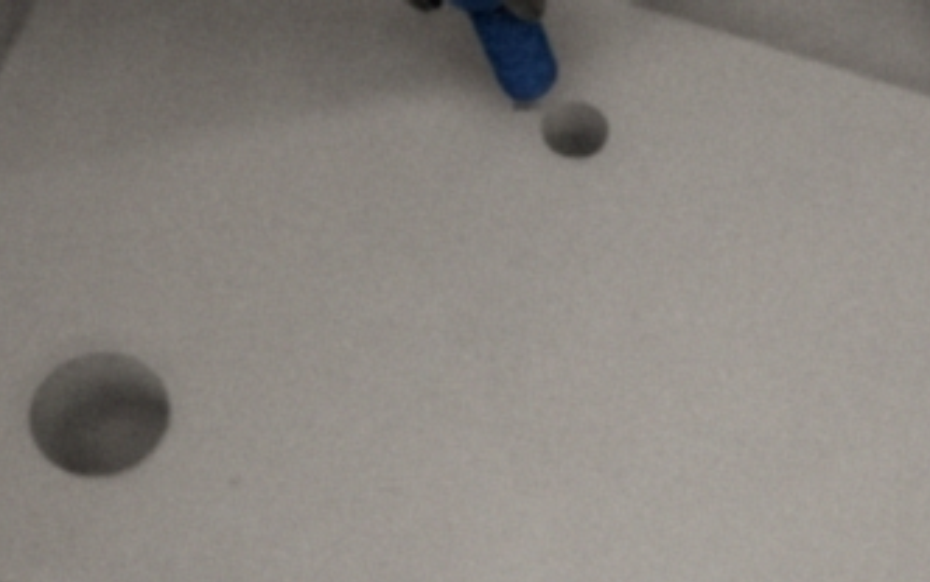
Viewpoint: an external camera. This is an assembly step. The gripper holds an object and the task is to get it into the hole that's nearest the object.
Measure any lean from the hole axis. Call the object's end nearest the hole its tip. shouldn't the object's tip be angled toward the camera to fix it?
no
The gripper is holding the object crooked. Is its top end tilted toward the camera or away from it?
away
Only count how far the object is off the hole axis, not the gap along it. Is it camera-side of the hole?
No.
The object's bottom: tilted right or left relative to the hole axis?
Right
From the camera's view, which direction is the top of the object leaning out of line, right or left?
Left
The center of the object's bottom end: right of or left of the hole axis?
Left
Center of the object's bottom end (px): x=529, y=76
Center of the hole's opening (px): x=575, y=129
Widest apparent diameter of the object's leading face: 61 px
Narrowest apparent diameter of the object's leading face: 47 px
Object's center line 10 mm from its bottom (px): x=508, y=26
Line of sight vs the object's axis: 42°
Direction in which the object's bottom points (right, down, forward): [0.16, 0.36, 0.92]
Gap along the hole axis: 3.5 mm
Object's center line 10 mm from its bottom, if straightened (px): x=527, y=30
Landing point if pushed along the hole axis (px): x=529, y=91
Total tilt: 15°
